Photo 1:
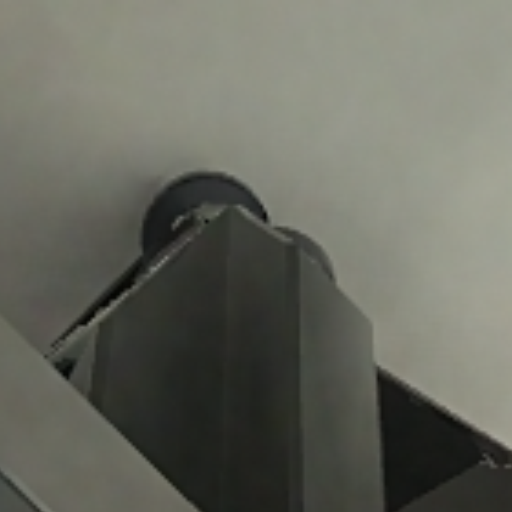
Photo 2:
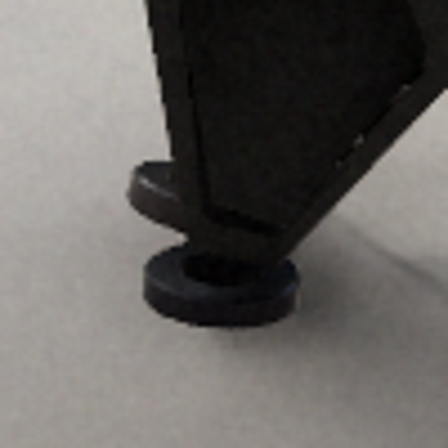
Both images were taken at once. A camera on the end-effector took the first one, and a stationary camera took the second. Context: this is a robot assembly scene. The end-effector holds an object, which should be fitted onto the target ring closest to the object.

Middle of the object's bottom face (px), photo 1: [270, 283]
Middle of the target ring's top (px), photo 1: [206, 241]
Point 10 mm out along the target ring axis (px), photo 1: [213, 279]
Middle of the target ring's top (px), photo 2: [223, 268]
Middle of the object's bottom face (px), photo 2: [199, 218]
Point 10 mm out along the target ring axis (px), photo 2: [234, 117]
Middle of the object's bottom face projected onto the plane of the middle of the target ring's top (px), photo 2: [198, 235]
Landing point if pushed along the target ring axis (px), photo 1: [269, 278]

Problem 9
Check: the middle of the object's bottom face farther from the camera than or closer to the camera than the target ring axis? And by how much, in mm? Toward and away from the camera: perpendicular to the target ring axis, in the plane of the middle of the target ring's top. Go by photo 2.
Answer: 5.1 mm farther

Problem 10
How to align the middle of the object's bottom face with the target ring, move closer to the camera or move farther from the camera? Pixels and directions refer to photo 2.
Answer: Closer

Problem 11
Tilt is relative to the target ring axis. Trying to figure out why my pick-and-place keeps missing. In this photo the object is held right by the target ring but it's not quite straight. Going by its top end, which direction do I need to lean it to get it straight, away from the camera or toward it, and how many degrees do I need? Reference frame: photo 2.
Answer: Toward the camera, 7°

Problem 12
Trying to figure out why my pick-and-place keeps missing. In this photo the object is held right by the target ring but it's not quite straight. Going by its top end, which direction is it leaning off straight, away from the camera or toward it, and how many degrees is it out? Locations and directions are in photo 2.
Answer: Away from the camera, 7°

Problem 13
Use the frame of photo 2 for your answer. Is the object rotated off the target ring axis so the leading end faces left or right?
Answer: Left

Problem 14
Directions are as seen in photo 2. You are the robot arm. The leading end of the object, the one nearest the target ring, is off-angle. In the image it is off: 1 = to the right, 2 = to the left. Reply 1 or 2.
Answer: 2

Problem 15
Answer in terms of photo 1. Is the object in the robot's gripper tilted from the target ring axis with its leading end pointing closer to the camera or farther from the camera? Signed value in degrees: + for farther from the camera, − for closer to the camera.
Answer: -12

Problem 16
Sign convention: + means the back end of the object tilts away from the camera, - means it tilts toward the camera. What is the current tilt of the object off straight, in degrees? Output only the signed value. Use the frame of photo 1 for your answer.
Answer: +12
